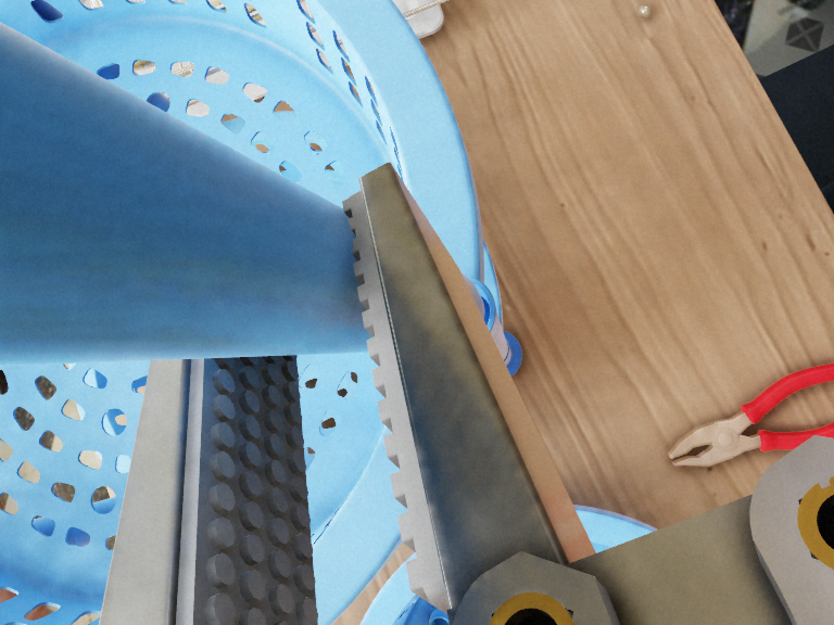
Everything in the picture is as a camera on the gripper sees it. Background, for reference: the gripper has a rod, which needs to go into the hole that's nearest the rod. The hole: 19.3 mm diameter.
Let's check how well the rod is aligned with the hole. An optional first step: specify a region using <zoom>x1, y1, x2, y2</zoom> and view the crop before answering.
<zoom>390, 240, 530, 380</zoom>
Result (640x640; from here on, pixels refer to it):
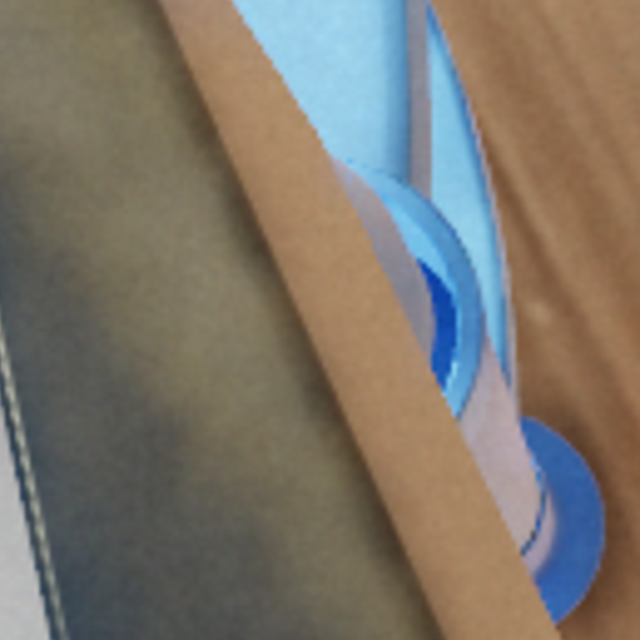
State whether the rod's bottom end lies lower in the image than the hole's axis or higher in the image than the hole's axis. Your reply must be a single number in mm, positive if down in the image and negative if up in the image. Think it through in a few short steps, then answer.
Leading end at (299, 330), hole at (303, 329)
Gap along the axis ≈ 3.6 mm
Pushed straight in, it lands at (305, 335)
Its miss has a component of 6.6 px down in the image
Scale that way ≈ 15.64 px/mm
Offset = 6.6 / 15.64 = 0.4 mm
Final answer: 0.4
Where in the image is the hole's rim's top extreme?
(303, 177)
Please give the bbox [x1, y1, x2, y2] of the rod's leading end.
[165, 192, 436, 467]
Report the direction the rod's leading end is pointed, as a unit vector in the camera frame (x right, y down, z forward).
[0.25, 0.05, 0.97]
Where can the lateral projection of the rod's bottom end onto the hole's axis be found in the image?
(298, 323)
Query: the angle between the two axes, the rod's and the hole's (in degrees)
7 degrees
